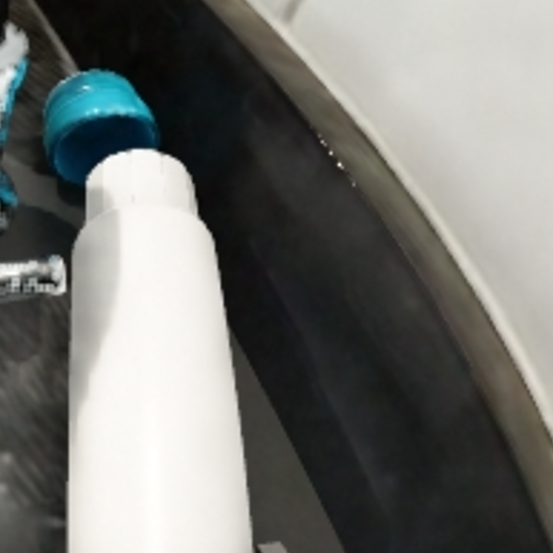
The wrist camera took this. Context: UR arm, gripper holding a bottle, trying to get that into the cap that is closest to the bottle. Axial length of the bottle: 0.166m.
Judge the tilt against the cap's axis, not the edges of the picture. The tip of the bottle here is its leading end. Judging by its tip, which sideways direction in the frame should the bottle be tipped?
Left
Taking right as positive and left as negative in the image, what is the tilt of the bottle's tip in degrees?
11°
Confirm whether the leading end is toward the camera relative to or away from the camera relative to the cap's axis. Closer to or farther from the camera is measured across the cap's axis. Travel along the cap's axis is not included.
toward
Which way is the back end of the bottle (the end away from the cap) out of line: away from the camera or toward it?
Toward it
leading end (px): (138, 188)
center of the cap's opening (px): (105, 152)
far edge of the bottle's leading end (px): (148, 222)
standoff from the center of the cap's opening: 21.0 mm
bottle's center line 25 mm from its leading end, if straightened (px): (162, 255)
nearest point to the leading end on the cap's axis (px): (121, 200)
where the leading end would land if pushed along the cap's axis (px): (121, 141)
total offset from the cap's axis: 7.1 mm
